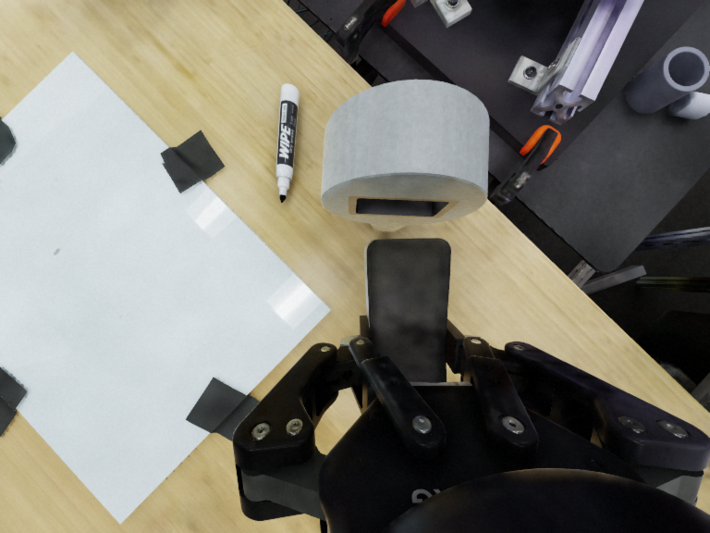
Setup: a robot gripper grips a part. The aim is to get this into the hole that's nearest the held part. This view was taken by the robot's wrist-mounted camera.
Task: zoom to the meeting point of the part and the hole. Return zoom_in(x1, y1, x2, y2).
zoom_in(300, 80, 600, 380)
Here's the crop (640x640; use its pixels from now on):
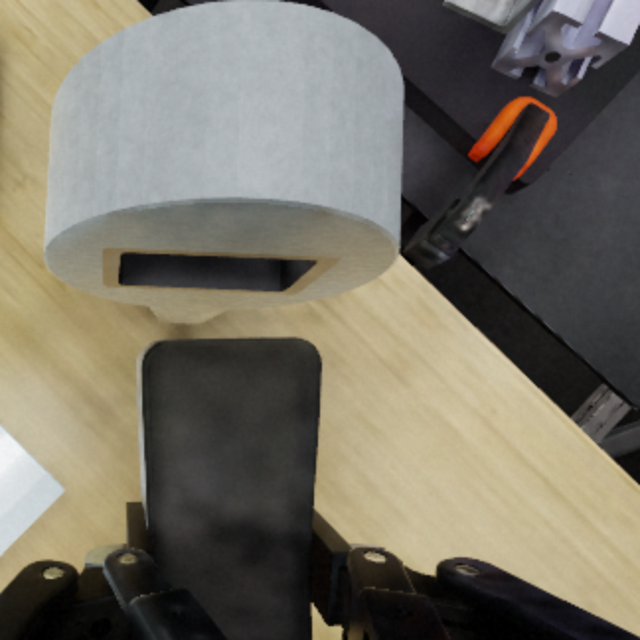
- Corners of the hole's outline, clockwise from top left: [117, 252], [323, 260], [283, 292], [118, 285]
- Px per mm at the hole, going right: 3.2
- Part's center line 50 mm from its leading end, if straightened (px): [216, 498]

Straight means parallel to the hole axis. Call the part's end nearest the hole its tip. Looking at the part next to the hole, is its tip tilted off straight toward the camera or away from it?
Its tip is tilted off toward the camera.

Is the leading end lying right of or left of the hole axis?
Right

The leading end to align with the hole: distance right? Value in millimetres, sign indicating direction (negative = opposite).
-4.9
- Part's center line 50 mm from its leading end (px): [221, 494]
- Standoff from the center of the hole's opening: 20.4 mm
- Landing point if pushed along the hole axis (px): [225, 271]

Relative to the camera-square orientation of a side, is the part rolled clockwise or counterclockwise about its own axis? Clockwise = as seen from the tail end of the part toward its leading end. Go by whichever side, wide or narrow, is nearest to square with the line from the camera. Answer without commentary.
Clockwise
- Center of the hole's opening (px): [209, 274]
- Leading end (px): [222, 336]
